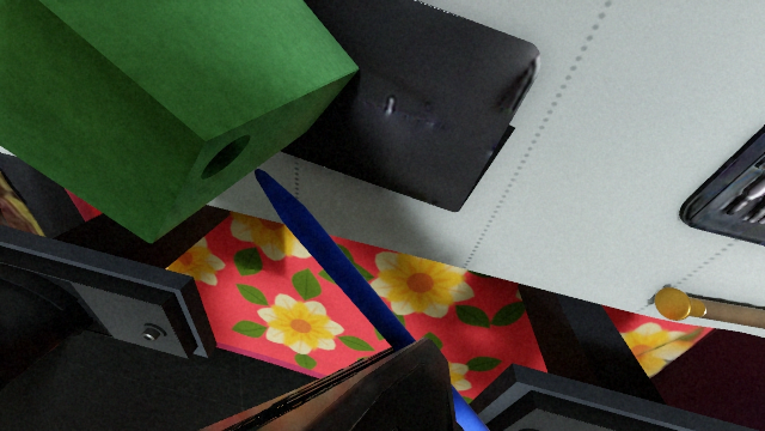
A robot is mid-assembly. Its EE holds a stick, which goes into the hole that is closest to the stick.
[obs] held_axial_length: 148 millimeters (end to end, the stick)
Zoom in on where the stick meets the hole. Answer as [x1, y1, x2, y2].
[160, 60, 390, 290]
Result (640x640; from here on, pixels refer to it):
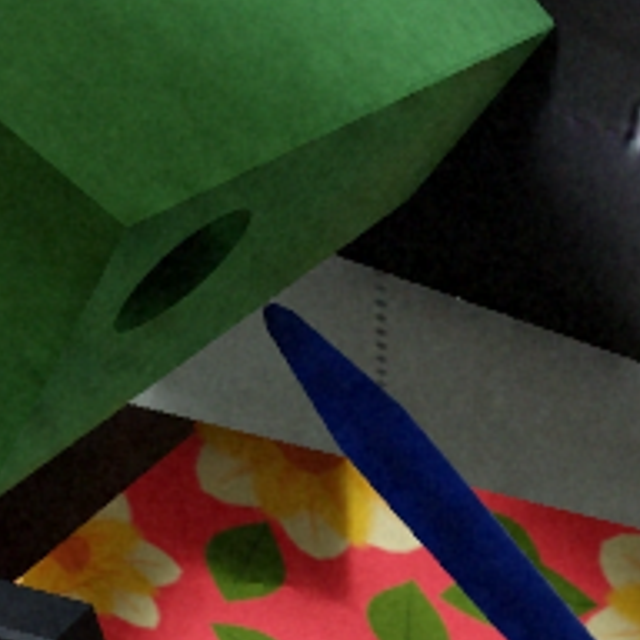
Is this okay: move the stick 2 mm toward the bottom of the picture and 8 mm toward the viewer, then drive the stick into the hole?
No. Swing the stick's rear end 9.3 degrees toward the top of the picture, pivoting on its leading end. Then make that move, and slide it straight in.
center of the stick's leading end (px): (268, 305)
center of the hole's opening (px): (186, 270)
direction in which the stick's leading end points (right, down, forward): [-0.56, -0.78, -0.28]
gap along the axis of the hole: 4 mm
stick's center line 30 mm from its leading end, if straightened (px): (536, 539)
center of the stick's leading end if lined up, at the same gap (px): (236, 313)
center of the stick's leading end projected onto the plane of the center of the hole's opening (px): (225, 268)
